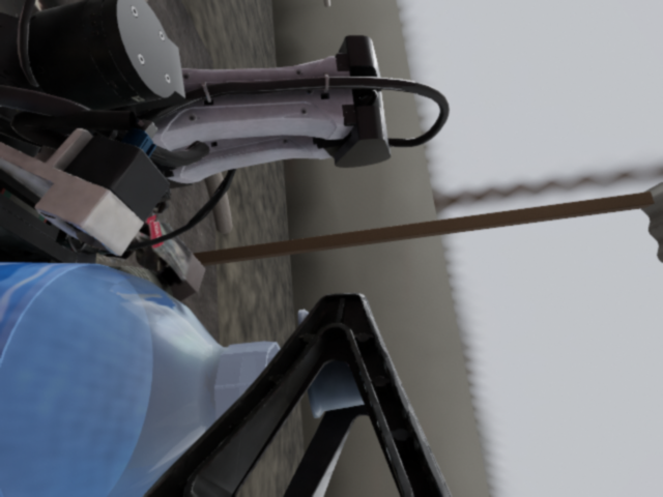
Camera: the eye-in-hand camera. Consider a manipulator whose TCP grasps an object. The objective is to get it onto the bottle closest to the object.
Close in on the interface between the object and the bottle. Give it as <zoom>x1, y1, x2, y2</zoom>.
<zoom>180, 230, 420, 470</zoom>
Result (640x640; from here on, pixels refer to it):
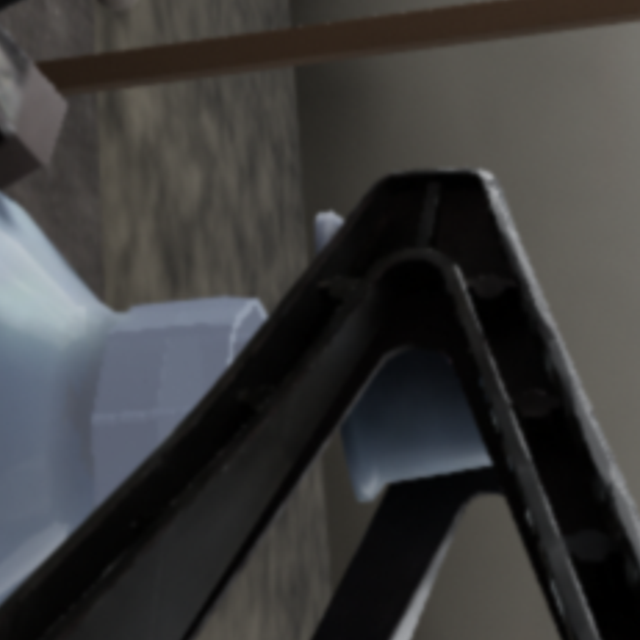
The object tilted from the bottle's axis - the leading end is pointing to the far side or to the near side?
Near side
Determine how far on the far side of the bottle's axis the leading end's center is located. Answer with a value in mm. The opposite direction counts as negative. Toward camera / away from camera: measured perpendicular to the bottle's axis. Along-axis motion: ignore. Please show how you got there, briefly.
Leading end at [339, 353], bottle at [260, 408]
Gap along the axis ≈ 12.2 mm
Pushed straight on, it lands at [242, 363]
Its miss has a component of 16.7 px to the near side
Scale that way ≈ 2.17 px/mm
Offset = 16.7 / 2.17 = 7.7 mm
Answer: -7.7
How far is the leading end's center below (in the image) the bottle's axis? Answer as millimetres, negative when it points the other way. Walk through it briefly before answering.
Leading end at [339, 353], bottle at [260, 408]
Gap along the axis ≈ 12.2 mm
Pushed straight on, it lands at [242, 363]
Its miss has a component of 46.8 px toward the top of the picture
Scale that way ≈ 8.29 px/mm
Offset = 46.8 / 8.29 = 5.6 mm
Answer: -5.6
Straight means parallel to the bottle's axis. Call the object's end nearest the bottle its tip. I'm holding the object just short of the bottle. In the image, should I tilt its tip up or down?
Up
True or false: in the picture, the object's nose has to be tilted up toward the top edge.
True
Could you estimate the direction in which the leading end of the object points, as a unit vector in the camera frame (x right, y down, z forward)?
[-0.99, 0.16, -0.03]
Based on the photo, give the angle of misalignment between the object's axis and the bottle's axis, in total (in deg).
7
